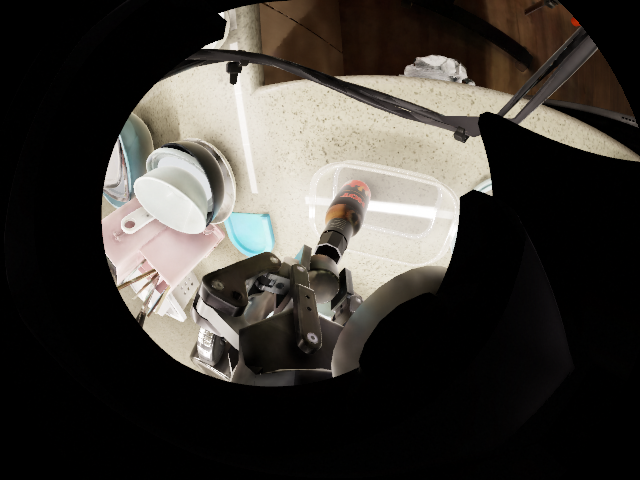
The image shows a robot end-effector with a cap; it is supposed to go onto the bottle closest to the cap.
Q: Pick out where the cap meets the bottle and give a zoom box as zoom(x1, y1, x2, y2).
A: zoom(260, 220, 360, 320)
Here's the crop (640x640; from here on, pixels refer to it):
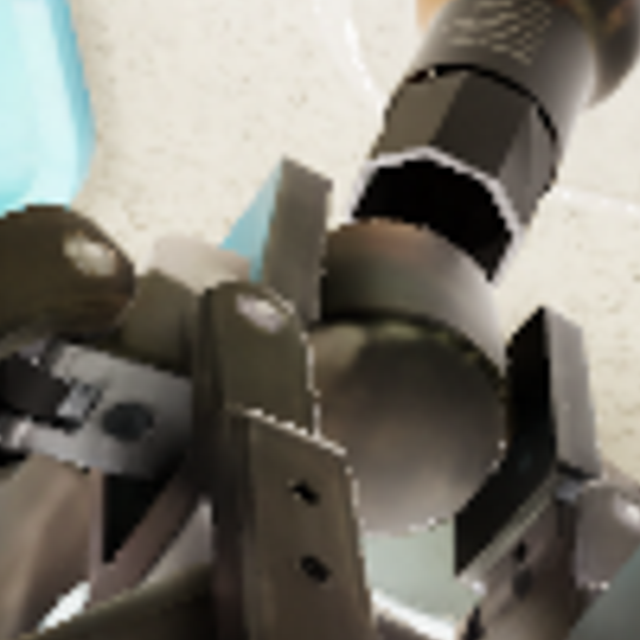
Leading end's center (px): (374, 331)
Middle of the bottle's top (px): (431, 226)
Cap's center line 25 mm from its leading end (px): (374, 435)
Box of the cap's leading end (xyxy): [249, 219, 499, 435]
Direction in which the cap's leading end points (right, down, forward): [0.00, -0.38, 0.93]
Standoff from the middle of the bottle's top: 27.1 mm
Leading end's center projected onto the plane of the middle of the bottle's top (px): (432, 213)

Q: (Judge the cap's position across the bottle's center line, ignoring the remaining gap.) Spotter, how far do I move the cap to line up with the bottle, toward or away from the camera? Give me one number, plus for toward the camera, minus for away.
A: -2.3 mm

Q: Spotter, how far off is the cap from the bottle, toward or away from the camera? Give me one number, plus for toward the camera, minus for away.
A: +2.3 mm

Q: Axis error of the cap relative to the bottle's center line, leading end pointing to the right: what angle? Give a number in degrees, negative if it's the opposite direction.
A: -12.5

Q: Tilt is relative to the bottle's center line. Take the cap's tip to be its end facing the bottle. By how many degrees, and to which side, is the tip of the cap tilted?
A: 12.5° to the left

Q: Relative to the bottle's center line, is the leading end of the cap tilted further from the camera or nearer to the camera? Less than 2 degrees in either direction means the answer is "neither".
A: Further

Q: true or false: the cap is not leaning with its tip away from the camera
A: false
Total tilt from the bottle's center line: 22.2 degrees
